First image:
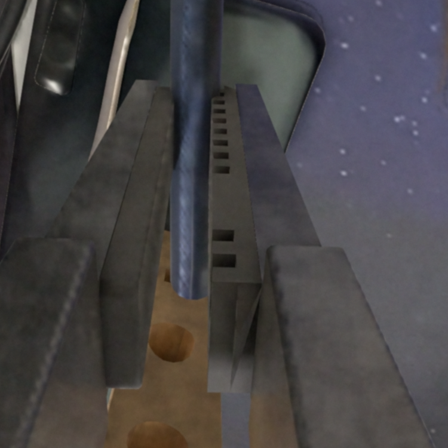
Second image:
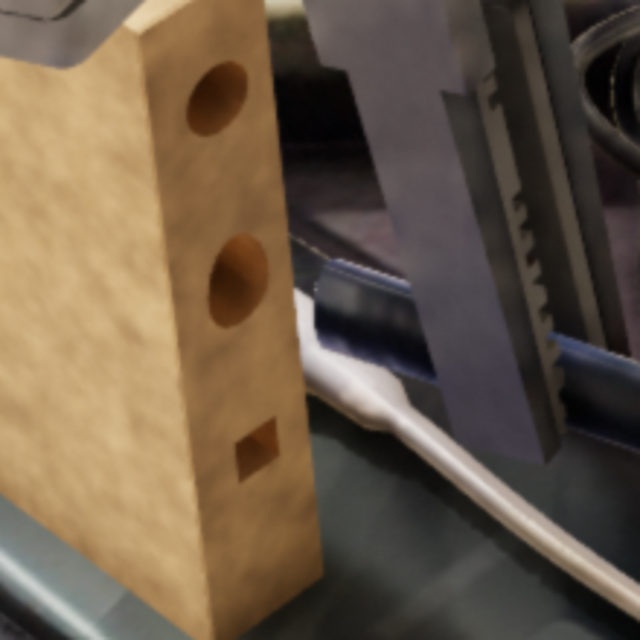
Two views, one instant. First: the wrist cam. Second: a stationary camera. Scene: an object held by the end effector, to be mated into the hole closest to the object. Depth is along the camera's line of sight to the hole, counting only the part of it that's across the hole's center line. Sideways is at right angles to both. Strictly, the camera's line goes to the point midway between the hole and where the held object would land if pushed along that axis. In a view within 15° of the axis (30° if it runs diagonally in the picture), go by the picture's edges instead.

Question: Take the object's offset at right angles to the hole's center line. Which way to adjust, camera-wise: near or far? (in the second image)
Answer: Far.
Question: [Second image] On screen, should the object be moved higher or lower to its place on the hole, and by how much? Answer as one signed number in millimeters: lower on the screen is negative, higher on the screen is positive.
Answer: -3.8 mm
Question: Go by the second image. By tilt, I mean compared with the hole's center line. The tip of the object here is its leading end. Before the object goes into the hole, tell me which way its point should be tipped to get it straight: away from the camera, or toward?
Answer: Away
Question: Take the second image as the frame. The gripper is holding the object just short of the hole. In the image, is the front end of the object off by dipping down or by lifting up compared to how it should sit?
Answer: down
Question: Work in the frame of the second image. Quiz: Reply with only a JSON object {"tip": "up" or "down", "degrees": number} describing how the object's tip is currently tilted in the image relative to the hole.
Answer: {"tip": "down", "degrees": 12.8}
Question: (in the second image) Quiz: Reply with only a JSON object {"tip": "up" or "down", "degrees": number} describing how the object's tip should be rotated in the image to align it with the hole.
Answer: {"tip": "up", "degrees": 12.8}
